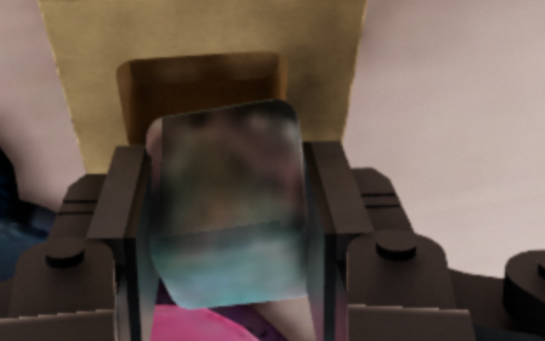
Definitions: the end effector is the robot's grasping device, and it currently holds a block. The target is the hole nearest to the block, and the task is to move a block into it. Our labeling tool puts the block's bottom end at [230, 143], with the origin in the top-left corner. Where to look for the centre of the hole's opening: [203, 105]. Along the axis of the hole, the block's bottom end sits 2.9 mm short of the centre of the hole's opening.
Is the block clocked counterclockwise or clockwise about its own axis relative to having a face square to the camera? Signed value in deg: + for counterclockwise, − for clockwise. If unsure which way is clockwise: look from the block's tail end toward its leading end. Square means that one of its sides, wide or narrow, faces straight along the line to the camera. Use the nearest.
9
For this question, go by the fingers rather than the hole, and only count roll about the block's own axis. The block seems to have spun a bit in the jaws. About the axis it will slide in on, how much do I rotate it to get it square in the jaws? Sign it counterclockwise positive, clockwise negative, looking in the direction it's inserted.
-9°
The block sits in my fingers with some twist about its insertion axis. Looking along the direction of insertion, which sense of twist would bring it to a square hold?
Clockwise
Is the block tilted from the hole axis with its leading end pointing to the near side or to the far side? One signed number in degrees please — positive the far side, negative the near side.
3
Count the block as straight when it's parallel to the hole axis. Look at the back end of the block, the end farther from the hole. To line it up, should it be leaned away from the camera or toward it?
Away
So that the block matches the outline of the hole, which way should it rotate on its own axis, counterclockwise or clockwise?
Clockwise
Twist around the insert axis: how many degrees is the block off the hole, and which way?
9°, counterclockwise
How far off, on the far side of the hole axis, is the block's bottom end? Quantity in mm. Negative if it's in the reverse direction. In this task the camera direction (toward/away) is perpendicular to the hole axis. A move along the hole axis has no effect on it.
7.9
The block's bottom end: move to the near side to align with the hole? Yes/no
Yes
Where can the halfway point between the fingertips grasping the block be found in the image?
[229, 211]
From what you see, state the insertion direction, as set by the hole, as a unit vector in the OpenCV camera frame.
[-0.01, -0.83, 0.55]
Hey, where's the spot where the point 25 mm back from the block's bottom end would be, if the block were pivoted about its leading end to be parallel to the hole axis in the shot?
[233, 276]
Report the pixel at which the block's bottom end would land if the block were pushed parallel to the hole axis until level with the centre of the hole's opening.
[229, 129]
